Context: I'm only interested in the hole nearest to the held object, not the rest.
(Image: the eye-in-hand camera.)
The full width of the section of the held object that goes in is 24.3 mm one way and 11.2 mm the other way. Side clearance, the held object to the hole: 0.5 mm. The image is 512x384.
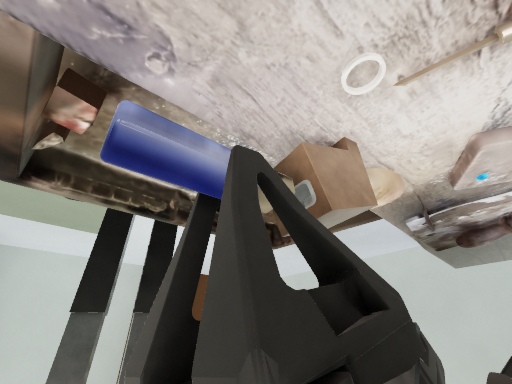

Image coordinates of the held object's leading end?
(279, 196)
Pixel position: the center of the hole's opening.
(293, 201)
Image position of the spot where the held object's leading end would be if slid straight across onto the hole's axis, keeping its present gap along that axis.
(278, 202)
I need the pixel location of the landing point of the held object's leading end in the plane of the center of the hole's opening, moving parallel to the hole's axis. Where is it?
(294, 196)
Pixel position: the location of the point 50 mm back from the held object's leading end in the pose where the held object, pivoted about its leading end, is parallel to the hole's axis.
(187, 199)
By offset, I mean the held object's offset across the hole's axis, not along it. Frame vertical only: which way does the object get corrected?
Toward the bottom
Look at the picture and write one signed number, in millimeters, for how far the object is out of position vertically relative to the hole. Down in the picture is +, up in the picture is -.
-3.1 mm
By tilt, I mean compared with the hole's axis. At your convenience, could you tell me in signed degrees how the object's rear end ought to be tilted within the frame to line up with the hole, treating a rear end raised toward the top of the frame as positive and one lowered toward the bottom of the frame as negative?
-18°
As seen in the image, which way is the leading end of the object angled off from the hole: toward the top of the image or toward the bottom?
bottom
